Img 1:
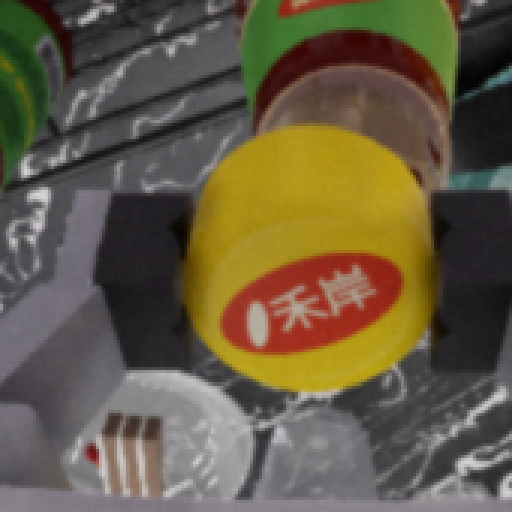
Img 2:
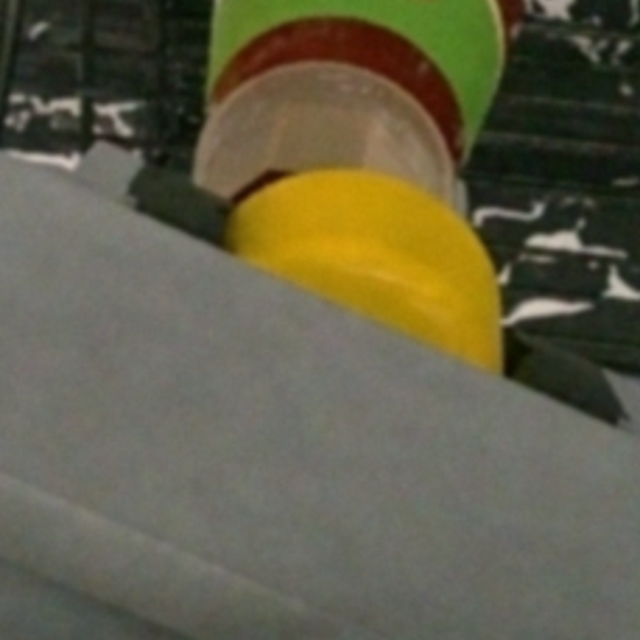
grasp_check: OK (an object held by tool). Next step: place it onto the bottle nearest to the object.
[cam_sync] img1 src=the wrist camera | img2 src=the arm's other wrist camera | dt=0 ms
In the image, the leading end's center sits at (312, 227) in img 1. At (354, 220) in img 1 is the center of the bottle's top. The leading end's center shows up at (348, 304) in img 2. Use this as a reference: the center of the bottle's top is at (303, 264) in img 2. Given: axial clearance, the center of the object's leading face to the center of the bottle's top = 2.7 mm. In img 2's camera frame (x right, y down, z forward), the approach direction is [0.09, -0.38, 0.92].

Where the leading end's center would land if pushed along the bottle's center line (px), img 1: (312, 217)
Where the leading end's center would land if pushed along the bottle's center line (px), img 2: (350, 290)
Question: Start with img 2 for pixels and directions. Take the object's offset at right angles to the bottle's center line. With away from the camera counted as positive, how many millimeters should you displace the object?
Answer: -1.9 mm
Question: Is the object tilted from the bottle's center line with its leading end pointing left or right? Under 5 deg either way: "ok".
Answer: ok
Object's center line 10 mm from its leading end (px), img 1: (310, 271)
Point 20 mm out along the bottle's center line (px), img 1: (356, 309)
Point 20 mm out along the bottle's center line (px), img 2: (275, 378)
